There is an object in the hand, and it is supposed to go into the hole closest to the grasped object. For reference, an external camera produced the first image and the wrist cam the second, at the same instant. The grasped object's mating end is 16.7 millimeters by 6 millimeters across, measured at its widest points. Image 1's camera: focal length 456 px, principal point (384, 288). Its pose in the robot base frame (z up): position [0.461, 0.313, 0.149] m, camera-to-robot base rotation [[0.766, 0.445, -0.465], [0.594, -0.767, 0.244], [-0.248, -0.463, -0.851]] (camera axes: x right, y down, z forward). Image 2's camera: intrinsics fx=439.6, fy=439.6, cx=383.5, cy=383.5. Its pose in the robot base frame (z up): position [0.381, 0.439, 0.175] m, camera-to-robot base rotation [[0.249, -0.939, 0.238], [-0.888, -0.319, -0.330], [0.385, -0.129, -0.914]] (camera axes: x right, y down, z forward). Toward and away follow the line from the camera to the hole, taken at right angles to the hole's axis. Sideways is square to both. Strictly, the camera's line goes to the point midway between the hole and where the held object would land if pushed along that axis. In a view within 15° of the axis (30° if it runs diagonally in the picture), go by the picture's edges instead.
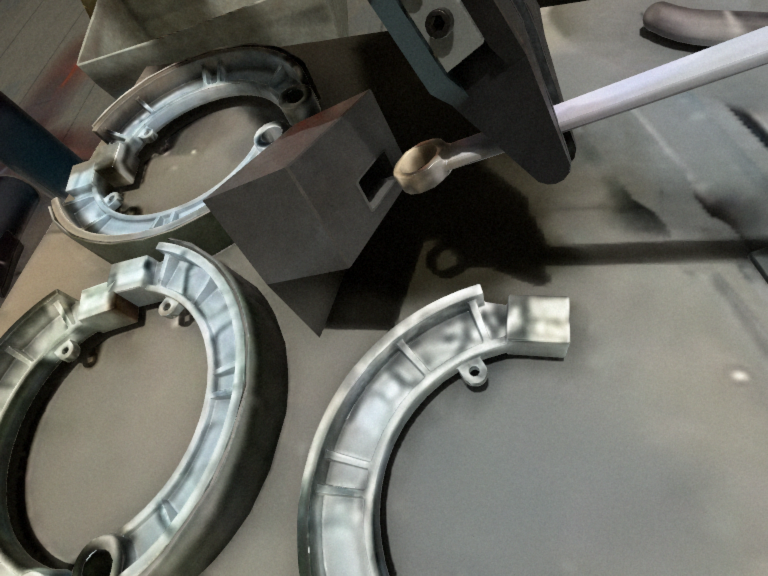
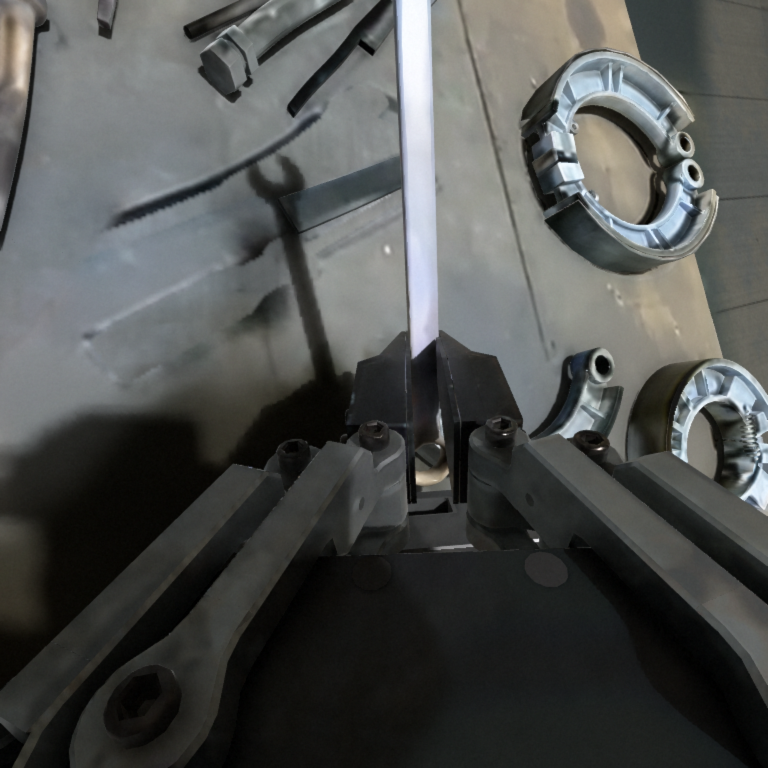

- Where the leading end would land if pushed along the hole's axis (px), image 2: (426, 506)
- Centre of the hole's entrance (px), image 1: (378, 179)
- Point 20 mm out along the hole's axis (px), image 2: (416, 448)

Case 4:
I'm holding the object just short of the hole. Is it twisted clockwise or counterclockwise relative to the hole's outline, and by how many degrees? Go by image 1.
Counterclockwise, 11 degrees.
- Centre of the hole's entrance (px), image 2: (418, 506)
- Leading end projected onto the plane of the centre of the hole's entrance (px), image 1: (375, 182)
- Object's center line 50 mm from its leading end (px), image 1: (581, 110)

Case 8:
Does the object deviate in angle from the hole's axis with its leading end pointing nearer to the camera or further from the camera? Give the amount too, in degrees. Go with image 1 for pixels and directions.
Further, 1°

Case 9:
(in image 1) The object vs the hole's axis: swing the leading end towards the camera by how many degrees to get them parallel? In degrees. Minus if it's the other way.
1

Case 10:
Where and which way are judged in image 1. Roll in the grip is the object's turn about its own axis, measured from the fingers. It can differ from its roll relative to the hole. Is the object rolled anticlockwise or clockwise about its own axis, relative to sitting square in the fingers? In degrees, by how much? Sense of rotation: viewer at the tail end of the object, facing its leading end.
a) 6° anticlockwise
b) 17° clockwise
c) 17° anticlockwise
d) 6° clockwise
c

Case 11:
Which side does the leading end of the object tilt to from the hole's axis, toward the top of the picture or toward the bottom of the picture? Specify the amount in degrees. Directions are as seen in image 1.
Down, 1°

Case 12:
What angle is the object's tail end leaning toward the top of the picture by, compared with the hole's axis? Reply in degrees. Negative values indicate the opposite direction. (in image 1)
1

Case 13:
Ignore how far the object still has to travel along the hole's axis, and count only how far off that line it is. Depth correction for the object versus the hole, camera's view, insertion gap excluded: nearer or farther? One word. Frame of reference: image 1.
farther
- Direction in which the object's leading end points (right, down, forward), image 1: [-0.80, 0.14, 0.58]
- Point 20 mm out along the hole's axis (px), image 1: (436, 160)
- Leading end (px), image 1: (399, 174)
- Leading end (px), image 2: (426, 481)

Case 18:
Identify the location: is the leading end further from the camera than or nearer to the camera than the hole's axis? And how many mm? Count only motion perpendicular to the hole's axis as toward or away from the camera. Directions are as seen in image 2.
0.0 mm
